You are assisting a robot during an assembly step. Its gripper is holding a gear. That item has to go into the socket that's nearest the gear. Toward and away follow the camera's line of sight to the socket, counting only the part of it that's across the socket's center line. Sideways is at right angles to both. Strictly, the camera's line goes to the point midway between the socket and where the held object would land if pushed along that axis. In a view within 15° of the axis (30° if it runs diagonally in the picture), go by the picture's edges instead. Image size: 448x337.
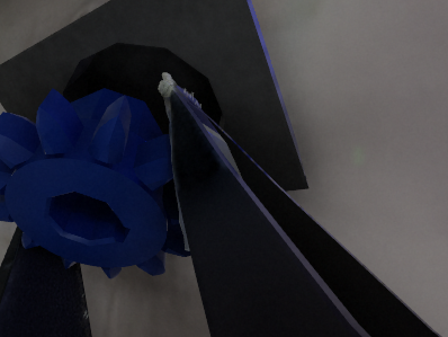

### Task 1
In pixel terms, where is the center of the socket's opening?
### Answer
(136, 123)
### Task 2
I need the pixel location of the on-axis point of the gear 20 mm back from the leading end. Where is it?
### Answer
(94, 184)
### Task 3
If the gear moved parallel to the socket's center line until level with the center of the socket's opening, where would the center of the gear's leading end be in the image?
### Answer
(116, 124)
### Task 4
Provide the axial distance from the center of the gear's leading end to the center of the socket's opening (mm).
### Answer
4
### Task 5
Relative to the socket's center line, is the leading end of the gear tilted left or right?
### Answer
Left
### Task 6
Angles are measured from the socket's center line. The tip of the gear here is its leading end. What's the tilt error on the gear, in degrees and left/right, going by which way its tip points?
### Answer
8° left
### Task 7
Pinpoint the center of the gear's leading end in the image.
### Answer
(111, 132)
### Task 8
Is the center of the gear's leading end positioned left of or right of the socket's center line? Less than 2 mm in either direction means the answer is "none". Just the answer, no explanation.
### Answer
Left
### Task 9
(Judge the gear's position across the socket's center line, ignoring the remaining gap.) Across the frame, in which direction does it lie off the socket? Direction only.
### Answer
left
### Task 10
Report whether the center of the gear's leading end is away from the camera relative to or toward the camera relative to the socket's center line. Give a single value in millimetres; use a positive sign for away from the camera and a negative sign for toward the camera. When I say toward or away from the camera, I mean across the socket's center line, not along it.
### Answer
4
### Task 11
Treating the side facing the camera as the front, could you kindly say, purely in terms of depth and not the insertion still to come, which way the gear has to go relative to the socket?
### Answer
Toward the front
